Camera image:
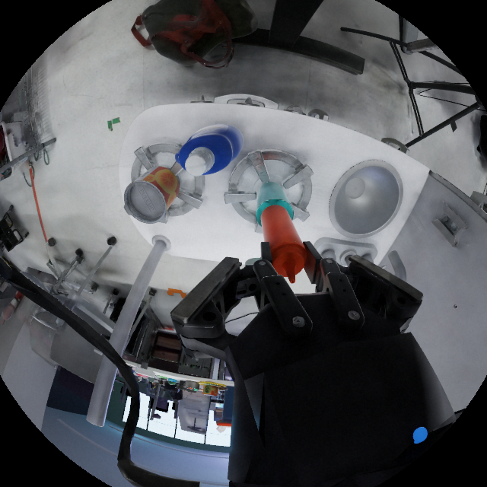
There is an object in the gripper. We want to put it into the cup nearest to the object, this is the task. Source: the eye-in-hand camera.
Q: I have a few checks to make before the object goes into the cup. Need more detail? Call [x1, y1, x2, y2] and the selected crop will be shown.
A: [190, 160, 350, 320]
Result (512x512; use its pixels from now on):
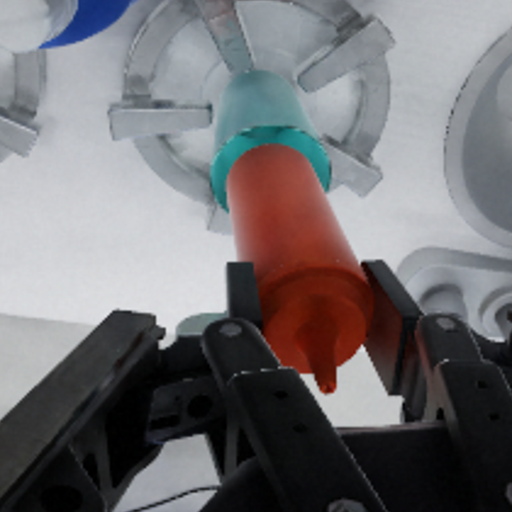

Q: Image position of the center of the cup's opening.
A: (270, 178)

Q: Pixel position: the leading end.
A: (271, 185)

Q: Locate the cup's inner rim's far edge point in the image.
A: (278, 225)

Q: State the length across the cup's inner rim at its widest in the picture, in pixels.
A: 118 px

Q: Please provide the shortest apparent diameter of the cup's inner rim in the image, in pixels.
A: 99 px

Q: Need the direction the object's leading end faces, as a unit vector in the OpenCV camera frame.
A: [0.01, -0.53, 0.85]

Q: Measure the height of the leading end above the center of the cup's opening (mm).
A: 4.7 mm

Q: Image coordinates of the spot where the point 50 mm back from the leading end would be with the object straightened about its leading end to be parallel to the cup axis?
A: (284, 271)

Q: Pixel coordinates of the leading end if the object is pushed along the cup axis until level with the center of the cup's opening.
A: (270, 179)

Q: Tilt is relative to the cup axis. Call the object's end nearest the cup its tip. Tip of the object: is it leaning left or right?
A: Left.

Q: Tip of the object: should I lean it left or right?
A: Right.

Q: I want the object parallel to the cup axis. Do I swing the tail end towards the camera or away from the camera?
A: away

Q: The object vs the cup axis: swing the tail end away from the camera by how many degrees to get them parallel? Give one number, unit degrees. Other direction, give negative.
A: 8

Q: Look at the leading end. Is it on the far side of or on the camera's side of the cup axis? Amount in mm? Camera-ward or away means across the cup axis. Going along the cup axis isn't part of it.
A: far side, 0.3 mm
